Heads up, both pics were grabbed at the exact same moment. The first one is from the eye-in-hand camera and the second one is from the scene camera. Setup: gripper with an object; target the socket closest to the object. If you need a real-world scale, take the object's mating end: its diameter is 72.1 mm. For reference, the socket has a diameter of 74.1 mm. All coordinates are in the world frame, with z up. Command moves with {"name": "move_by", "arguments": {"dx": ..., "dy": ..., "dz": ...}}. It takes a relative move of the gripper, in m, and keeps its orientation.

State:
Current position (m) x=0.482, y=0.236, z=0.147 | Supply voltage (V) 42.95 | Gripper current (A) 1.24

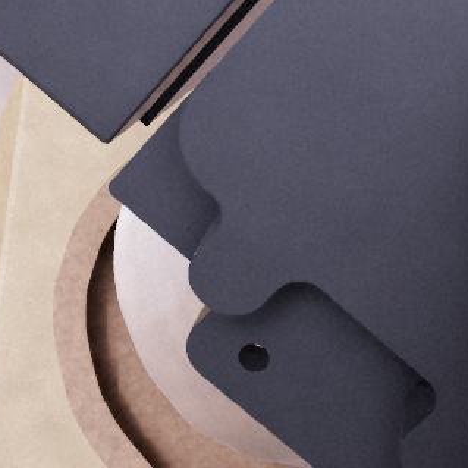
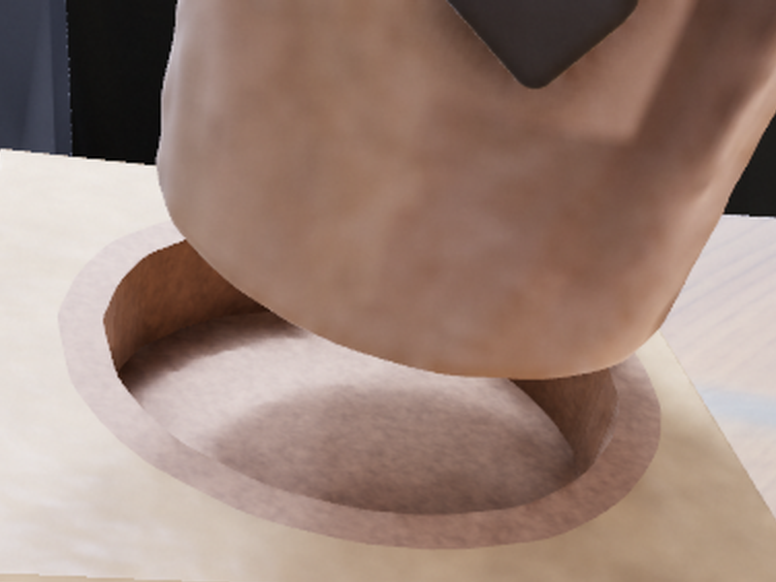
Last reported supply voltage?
42.95 V
